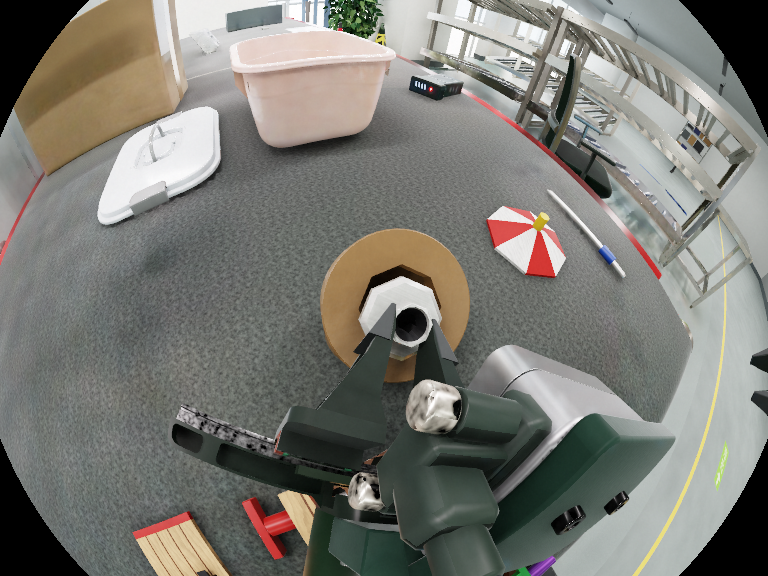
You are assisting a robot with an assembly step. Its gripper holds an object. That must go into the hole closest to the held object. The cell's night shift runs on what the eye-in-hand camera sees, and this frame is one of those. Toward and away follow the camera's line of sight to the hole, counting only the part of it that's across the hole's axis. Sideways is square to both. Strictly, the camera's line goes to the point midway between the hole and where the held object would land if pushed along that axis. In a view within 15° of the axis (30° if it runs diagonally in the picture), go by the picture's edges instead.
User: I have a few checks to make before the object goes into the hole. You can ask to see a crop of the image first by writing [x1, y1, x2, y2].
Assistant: [300, 230, 470, 400]
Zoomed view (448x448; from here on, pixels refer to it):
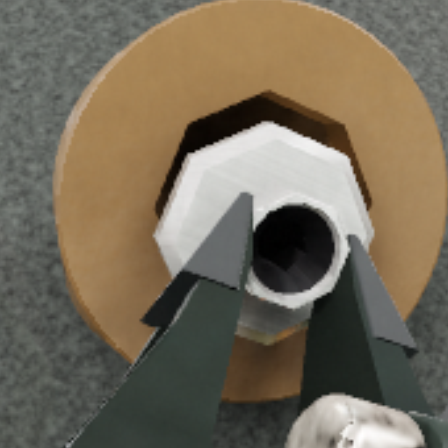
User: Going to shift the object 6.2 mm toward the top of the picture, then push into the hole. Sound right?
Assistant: Yes. It's already straight, so go ahead.
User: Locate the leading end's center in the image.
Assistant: [262, 232]
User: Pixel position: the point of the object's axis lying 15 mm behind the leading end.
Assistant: [282, 244]
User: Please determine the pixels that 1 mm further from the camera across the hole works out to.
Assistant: 4.0
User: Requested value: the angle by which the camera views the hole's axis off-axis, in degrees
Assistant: 19
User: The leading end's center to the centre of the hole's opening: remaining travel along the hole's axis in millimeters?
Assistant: 8.1 mm
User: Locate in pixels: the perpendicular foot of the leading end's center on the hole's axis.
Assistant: [279, 209]
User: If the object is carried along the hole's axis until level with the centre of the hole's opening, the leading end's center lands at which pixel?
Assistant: [252, 227]
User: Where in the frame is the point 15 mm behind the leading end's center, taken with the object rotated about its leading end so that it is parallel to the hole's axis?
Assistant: [284, 242]
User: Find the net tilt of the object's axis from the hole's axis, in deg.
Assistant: 2
